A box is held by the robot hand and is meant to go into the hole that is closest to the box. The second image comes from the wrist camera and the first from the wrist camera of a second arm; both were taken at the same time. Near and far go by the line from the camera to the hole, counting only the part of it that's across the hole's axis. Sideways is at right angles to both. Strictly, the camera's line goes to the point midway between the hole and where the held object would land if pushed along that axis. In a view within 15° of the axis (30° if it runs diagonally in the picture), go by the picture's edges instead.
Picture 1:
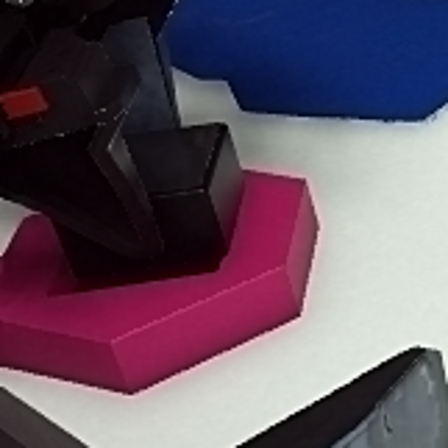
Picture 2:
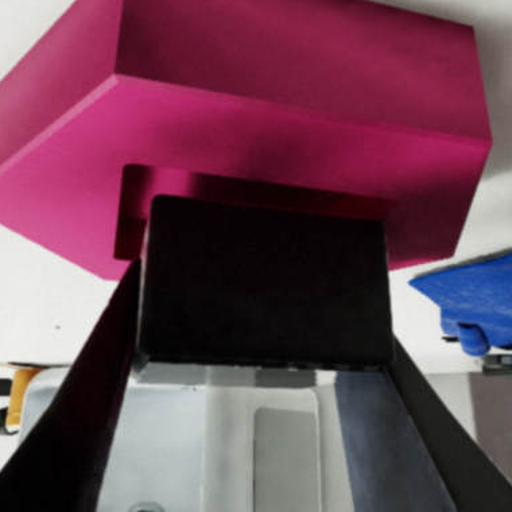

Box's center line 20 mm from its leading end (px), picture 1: (149, 186)
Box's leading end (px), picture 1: (165, 231)
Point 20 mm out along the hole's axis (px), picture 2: (234, 321)
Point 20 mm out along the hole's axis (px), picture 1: (133, 195)
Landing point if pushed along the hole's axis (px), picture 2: (246, 243)
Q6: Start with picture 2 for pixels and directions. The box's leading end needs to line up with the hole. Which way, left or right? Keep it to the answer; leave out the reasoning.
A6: Left
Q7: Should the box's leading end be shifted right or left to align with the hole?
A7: Left
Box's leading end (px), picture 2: (246, 245)
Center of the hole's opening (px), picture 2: (236, 234)
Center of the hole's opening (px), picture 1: (149, 240)
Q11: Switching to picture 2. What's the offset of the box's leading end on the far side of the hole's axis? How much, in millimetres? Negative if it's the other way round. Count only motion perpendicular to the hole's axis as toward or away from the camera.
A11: +5.5
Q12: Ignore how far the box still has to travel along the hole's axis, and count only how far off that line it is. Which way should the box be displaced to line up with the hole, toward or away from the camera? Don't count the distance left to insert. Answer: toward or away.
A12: toward
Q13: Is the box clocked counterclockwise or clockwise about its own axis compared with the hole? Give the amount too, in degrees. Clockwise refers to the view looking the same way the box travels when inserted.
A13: 1° counterclockwise
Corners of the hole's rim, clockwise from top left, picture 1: (86, 211), (243, 189), (217, 271), (44, 297)
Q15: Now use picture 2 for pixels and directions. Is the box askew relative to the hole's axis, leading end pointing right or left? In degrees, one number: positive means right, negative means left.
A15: 0
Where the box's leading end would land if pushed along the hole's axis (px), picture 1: (166, 232)
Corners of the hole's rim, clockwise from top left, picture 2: (123, 162), (403, 200), (301, 276), (112, 259)
